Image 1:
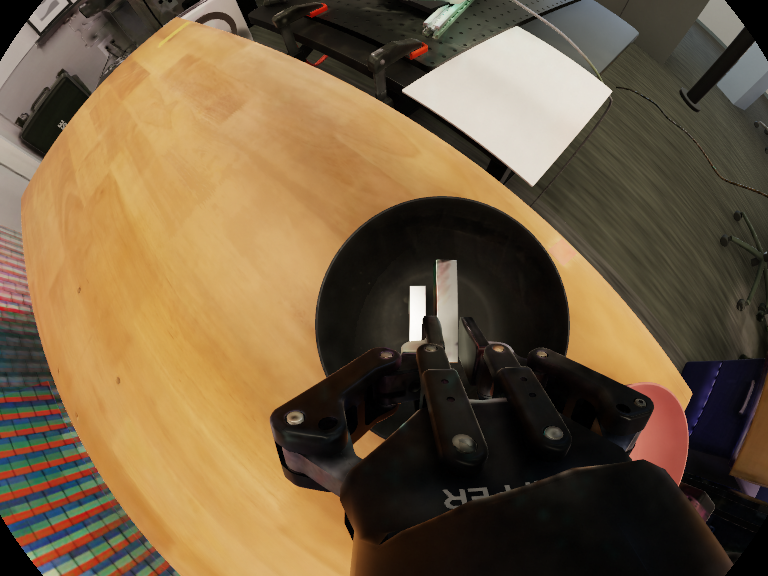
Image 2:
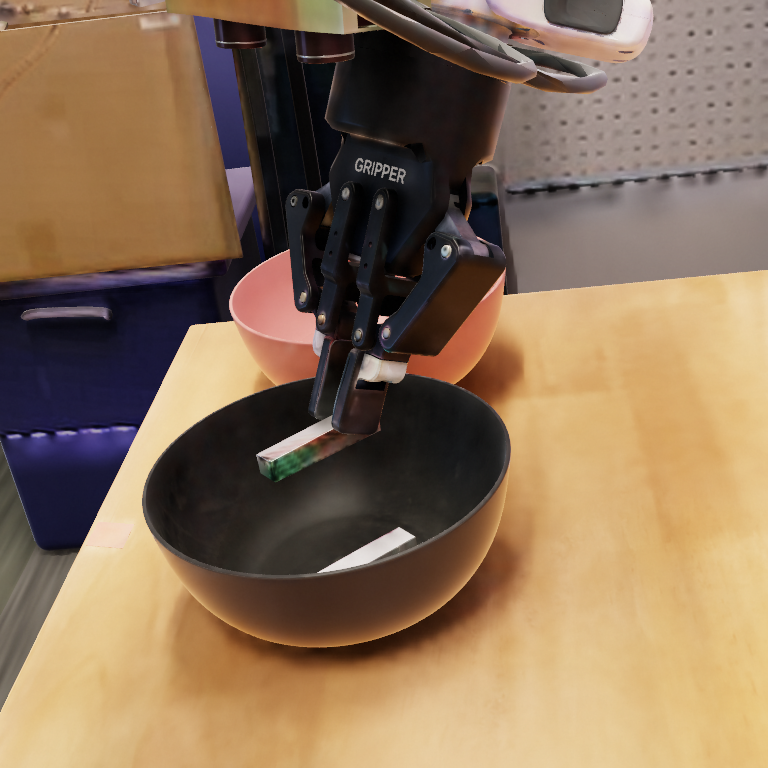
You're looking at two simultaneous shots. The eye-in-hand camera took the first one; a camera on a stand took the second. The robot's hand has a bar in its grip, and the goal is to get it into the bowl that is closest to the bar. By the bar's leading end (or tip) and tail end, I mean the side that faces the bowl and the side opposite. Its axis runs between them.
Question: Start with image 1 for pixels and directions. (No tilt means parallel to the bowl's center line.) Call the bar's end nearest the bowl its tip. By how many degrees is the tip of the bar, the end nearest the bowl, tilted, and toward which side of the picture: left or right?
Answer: 2° to the left
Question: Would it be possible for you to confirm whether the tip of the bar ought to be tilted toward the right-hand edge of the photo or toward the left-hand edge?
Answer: It ought to be tilted toward the right-hand edge.
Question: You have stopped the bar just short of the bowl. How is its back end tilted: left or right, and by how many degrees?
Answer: Right, 2°
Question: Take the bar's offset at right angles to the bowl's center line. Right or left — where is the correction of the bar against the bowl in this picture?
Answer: Right
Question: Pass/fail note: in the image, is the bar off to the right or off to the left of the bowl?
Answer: Off to the left
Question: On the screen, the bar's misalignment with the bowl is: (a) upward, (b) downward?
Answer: (a) upward
